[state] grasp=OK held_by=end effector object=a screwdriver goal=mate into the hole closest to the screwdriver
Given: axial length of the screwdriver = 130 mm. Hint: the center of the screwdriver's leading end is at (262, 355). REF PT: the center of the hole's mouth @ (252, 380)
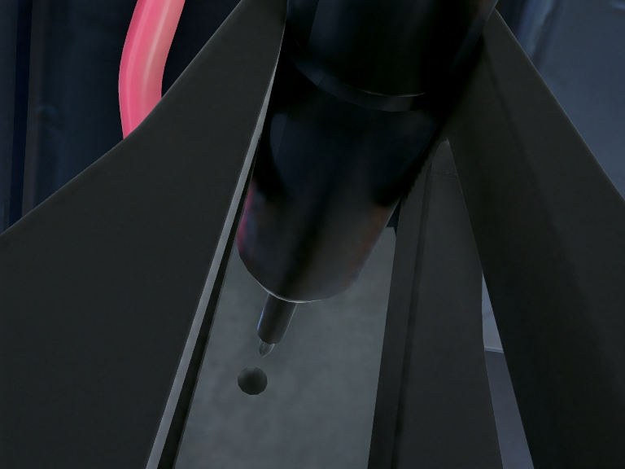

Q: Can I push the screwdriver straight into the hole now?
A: Yes. It's lined up and straight, so push it straight in.
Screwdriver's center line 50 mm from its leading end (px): (321, 190)
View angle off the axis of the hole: 23 degrees
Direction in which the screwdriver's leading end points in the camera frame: [-0.21, 0.56, 0.80]
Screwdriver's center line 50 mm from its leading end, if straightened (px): (325, 196)
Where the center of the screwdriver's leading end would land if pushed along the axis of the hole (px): (252, 380)
